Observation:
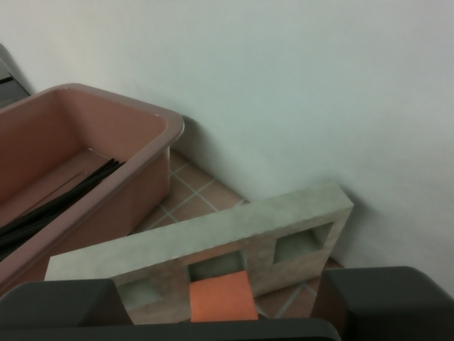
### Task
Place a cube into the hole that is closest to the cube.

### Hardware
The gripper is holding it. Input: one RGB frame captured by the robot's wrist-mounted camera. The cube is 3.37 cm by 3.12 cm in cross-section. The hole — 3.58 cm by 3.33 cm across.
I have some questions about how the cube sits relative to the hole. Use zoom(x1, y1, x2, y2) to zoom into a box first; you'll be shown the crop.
zoom(140, 200, 280, 340)
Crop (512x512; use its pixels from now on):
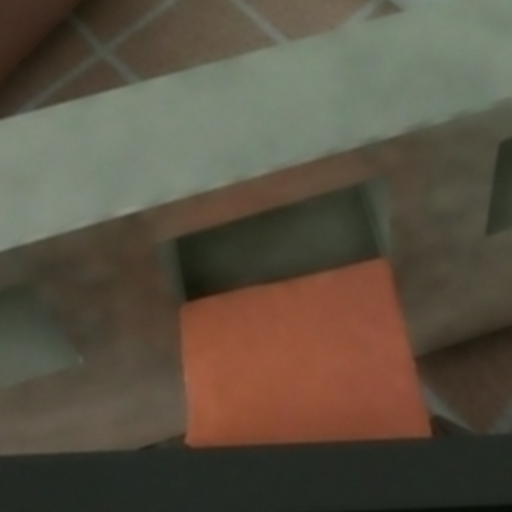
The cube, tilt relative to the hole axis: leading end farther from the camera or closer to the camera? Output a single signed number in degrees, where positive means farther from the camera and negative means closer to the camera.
8
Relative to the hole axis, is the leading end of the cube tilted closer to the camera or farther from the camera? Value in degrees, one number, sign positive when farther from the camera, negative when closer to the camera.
8
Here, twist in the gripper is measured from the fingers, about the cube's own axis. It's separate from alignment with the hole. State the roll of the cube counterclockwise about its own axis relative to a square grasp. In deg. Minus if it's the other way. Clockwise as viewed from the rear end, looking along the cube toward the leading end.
5
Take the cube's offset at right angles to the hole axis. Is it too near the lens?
No
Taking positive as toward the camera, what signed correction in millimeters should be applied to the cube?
+17 mm
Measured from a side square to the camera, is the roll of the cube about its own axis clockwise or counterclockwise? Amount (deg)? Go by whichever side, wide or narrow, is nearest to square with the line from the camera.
counterclockwise, 3°
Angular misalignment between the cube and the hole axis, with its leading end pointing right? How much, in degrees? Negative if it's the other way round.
5
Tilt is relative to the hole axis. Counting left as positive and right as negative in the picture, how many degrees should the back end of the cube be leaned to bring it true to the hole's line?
-5°
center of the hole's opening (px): (282, 256)
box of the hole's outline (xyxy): [150, 173, 390, 329]
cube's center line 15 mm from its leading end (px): (311, 419)
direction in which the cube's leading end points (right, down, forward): [-0.16, -0.57, 0.80]
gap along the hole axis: 5 mm
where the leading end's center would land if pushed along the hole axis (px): (290, 299)
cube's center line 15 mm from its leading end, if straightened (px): (321, 422)
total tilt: 10°
